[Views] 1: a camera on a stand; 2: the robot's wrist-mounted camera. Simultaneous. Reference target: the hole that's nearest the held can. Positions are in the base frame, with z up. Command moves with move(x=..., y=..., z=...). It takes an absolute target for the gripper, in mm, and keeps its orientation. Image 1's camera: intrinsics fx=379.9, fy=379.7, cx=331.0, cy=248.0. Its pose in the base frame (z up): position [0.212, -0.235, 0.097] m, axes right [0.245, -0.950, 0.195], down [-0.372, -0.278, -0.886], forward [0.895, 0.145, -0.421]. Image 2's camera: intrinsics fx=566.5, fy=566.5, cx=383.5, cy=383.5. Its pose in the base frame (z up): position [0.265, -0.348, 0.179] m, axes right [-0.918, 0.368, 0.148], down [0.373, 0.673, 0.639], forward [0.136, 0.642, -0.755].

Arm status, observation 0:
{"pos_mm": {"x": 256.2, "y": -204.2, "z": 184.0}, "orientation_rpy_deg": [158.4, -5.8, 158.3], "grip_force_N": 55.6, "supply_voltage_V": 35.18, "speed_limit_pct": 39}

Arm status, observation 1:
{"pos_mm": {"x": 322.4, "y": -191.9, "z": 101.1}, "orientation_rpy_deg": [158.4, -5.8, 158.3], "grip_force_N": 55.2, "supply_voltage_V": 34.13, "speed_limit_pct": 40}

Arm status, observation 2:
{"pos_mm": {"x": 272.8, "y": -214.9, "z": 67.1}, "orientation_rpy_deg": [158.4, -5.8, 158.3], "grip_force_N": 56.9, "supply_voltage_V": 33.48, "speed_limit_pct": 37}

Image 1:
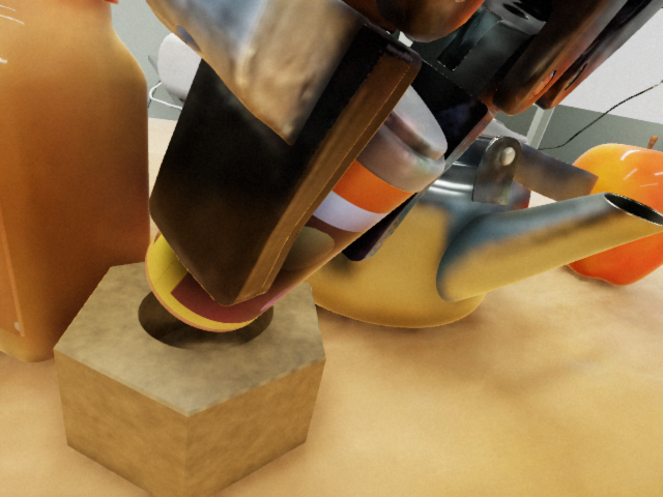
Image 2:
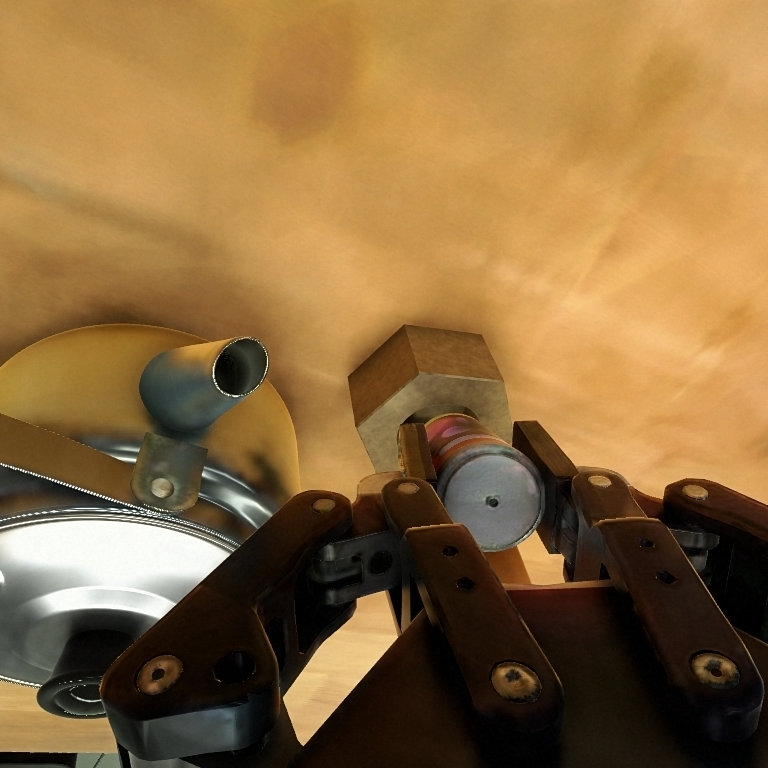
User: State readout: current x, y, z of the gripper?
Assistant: {"x": 272.8, "y": -214.9, "z": 67.1}
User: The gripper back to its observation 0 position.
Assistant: move(x=256.2, y=-204.2, z=184.0)
